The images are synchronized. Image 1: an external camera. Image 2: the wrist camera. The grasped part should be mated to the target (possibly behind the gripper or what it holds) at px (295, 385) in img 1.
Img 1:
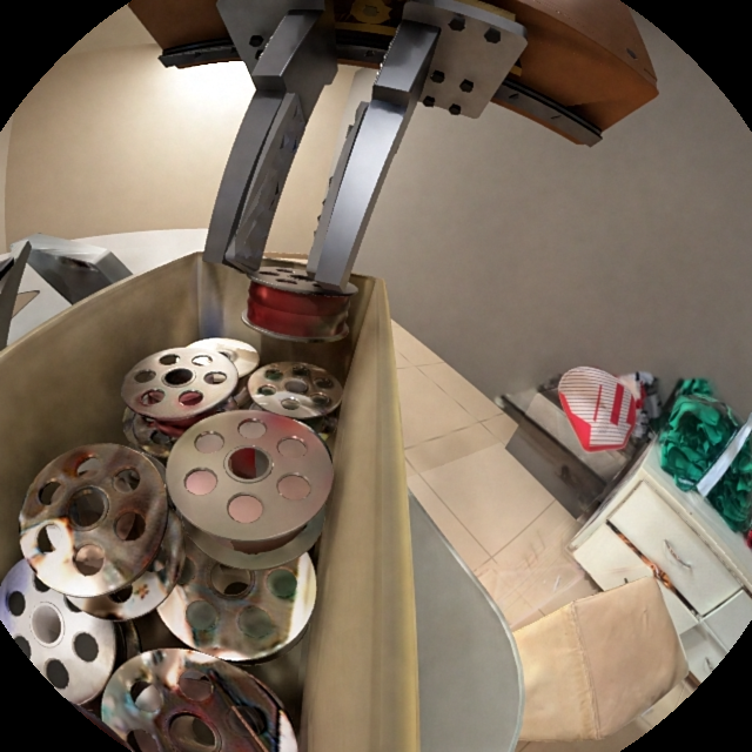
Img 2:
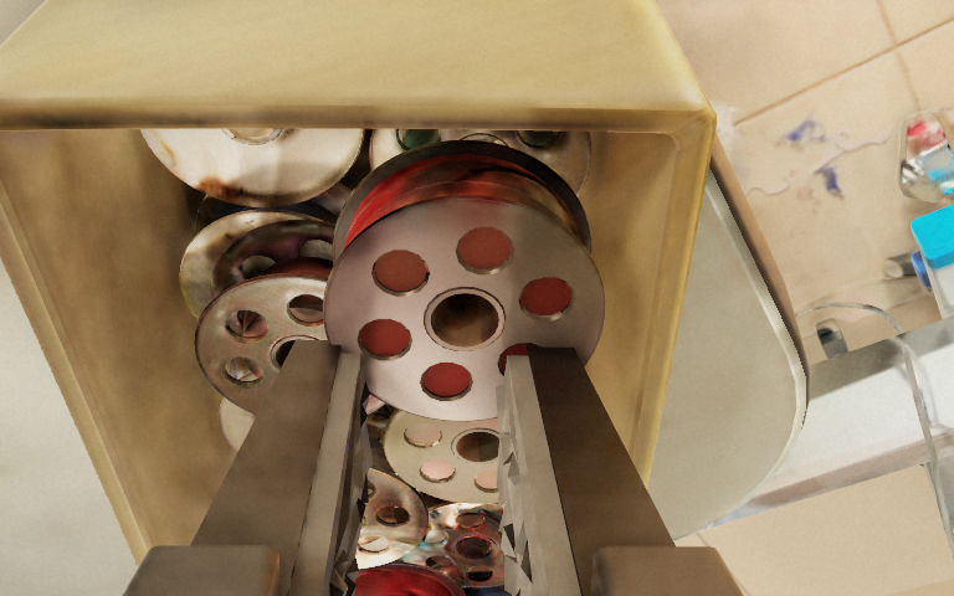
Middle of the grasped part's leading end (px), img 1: [295, 322]
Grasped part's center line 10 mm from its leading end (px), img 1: [302, 282]
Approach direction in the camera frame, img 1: [-0.22, 0.84, 0.50]
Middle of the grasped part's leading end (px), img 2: [462, 253]
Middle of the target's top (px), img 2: [480, 162]
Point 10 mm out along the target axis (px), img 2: [481, 214]
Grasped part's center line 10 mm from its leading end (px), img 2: [464, 313]
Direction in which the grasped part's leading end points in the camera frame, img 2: [-0.03, -0.60, 0.80]
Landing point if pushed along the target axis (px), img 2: [463, 157]
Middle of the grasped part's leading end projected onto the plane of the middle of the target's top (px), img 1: [289, 382]

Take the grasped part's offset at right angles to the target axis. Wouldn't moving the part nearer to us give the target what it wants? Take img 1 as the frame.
Yes

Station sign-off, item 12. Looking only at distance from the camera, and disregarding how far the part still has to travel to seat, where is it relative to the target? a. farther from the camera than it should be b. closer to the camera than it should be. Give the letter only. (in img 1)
a

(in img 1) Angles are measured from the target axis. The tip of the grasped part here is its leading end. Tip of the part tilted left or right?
Left

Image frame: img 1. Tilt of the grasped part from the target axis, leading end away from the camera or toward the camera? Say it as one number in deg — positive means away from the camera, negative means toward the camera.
-5.2

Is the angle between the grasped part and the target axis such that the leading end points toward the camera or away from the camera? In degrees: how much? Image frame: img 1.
Toward, 5.2 deg
